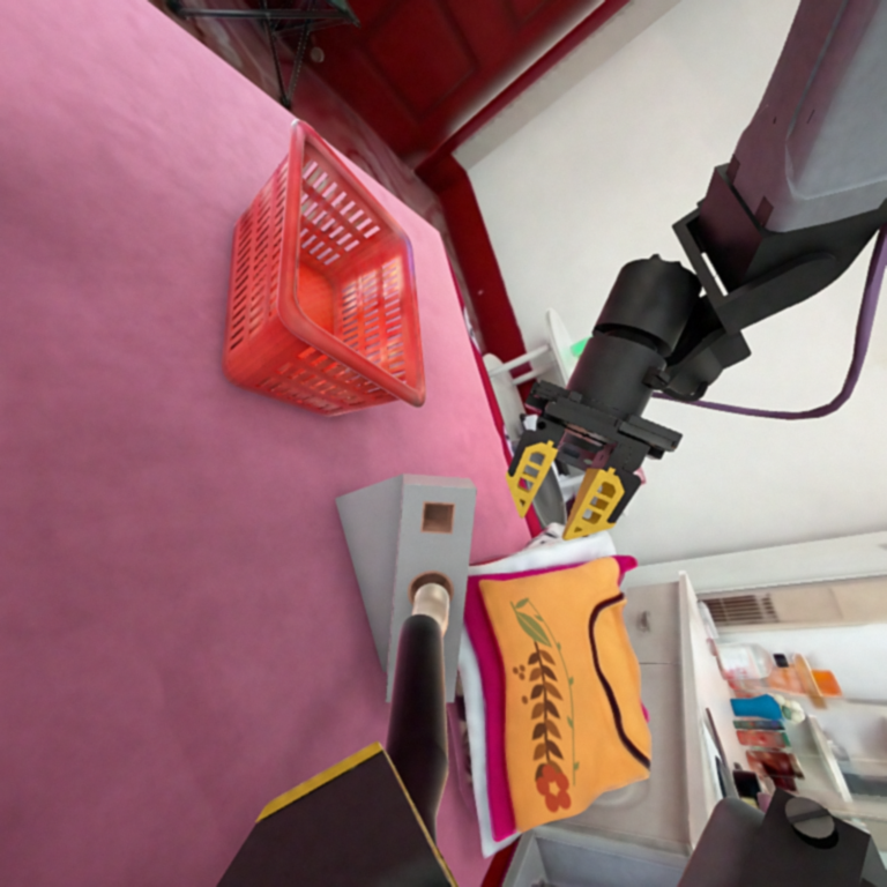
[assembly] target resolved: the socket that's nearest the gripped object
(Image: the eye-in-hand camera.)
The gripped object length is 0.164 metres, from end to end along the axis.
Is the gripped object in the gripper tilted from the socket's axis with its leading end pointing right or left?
Right
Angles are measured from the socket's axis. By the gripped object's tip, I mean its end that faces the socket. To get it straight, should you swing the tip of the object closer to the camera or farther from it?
closer
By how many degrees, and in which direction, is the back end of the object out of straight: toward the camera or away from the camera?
3°, toward the camera
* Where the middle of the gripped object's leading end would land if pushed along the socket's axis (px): [431, 592]
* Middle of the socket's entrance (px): [430, 591]
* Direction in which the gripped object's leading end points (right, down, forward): [-0.02, -0.10, 1.00]
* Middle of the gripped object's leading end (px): [431, 598]
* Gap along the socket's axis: 8 mm
